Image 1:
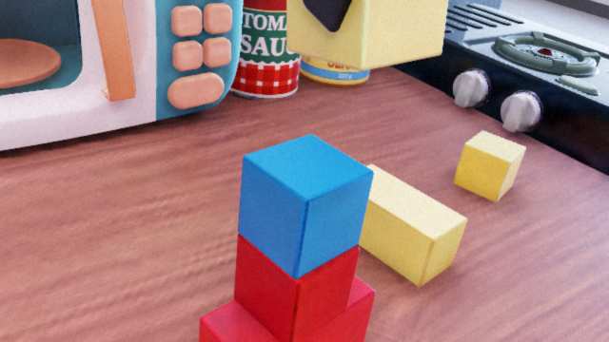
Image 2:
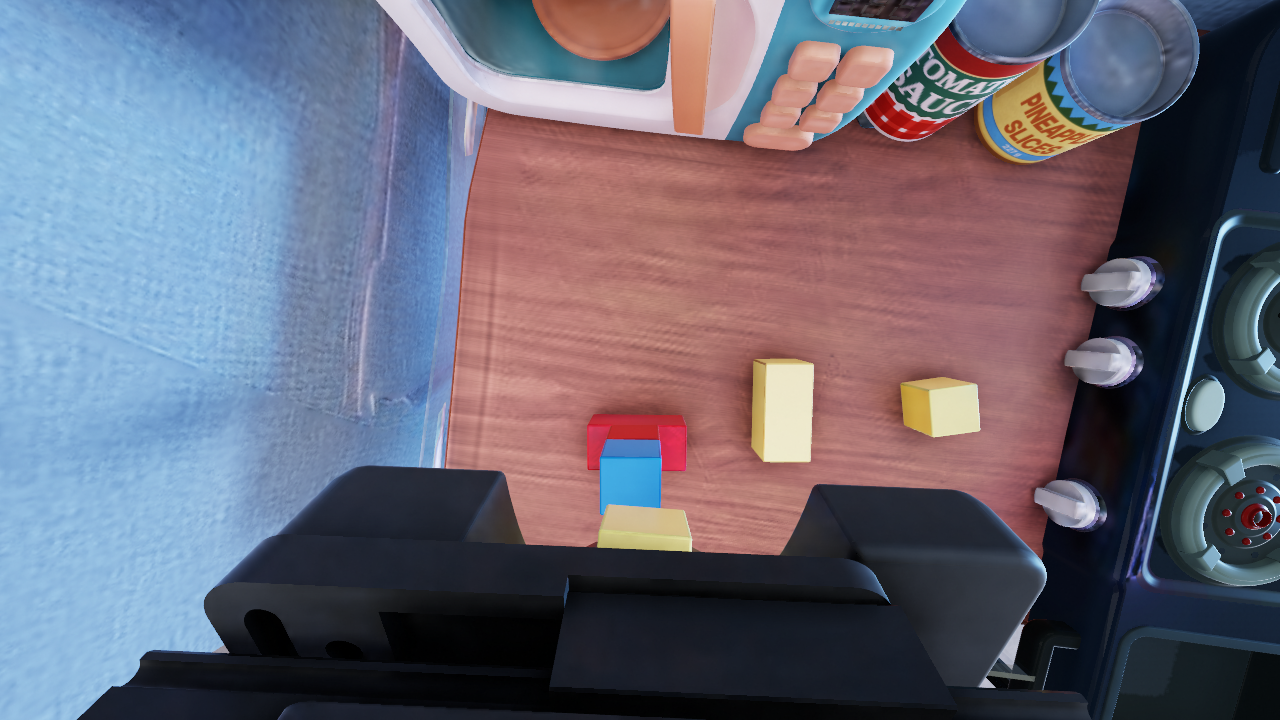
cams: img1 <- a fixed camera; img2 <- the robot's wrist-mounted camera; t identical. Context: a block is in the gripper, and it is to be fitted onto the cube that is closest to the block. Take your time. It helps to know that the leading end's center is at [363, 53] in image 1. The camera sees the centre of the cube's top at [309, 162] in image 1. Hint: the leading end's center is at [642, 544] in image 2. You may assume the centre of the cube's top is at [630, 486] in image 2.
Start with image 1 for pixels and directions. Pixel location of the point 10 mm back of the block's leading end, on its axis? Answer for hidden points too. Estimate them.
[365, 14]
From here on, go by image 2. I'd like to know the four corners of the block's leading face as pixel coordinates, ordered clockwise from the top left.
[605, 503], [684, 509], [679, 585], [600, 579]
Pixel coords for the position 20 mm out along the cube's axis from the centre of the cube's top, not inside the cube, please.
[628, 505]
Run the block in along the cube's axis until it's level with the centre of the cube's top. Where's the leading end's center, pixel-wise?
[643, 503]
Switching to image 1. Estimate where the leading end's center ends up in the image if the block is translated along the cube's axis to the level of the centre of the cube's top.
[341, 169]
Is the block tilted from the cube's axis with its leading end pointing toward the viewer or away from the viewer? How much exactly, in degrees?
6° toward
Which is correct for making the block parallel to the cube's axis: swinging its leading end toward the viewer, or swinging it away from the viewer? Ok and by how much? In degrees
6° away
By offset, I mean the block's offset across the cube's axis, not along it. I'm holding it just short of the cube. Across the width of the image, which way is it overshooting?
To the right.
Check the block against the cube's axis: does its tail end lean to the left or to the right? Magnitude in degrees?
7° left
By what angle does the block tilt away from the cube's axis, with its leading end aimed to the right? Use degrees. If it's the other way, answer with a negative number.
7
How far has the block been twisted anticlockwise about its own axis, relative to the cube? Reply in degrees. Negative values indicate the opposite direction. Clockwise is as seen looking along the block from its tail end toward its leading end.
-3
